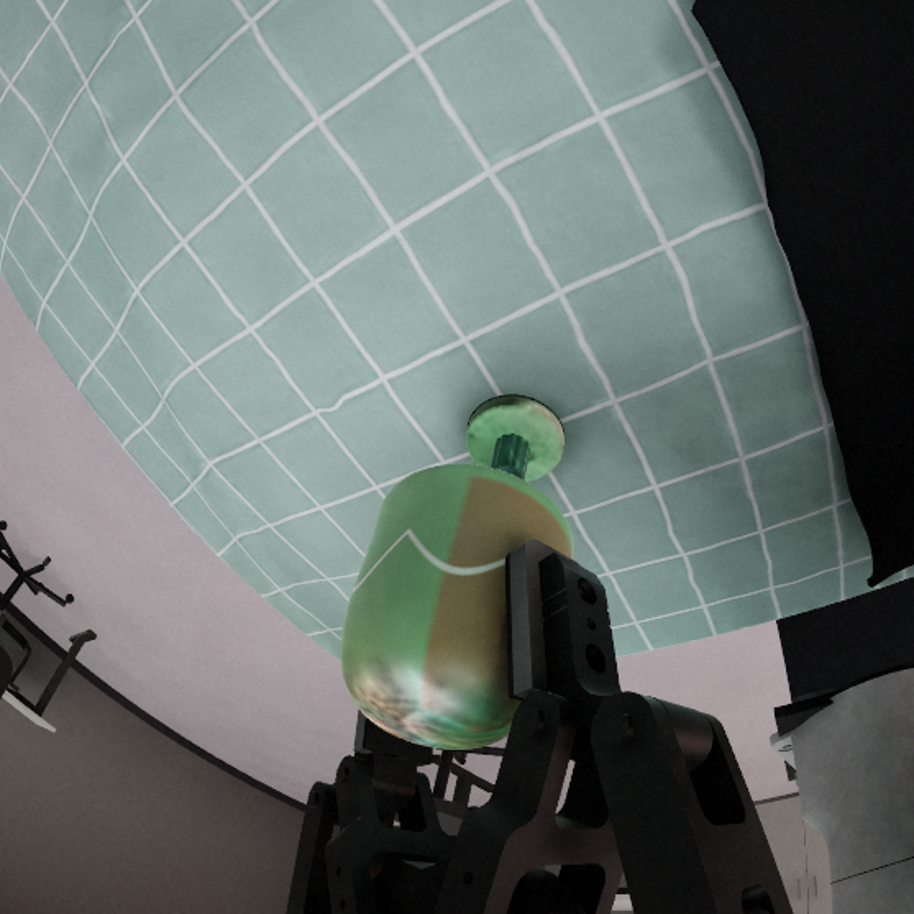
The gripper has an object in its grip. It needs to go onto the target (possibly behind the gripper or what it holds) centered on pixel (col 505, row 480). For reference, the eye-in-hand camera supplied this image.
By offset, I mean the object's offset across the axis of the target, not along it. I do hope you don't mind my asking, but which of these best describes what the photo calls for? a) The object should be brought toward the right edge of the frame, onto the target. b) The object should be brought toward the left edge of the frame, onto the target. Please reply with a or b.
a
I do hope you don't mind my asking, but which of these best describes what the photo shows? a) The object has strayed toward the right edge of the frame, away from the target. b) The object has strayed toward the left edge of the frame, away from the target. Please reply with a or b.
b
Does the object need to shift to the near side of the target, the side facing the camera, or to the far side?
far
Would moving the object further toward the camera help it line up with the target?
No
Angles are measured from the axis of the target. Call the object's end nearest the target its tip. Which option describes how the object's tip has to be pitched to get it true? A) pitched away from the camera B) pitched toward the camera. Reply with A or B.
B
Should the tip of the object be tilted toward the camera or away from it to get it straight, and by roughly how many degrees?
Toward the camera, 3°
